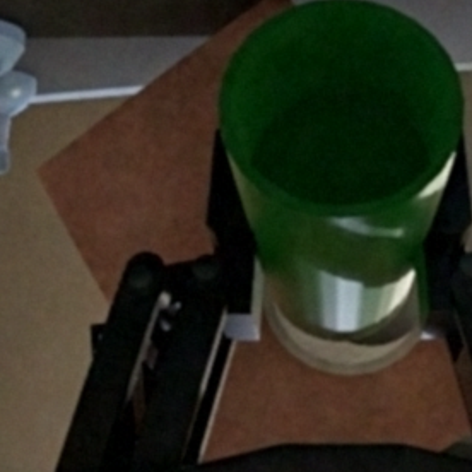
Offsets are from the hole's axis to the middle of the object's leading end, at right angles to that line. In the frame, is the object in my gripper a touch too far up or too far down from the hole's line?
up

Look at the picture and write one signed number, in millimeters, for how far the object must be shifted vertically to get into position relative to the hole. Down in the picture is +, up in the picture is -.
+3.5 mm

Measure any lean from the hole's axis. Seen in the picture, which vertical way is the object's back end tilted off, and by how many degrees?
Up, 16°

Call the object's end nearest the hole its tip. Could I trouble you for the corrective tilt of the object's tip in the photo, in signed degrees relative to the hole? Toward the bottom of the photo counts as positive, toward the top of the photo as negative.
-16°

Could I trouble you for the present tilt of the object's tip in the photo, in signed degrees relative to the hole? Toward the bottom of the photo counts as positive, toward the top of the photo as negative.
+16°

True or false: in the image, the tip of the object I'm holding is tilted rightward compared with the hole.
False

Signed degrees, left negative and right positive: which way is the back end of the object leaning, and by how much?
+10°

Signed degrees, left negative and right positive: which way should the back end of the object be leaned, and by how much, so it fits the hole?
-10°
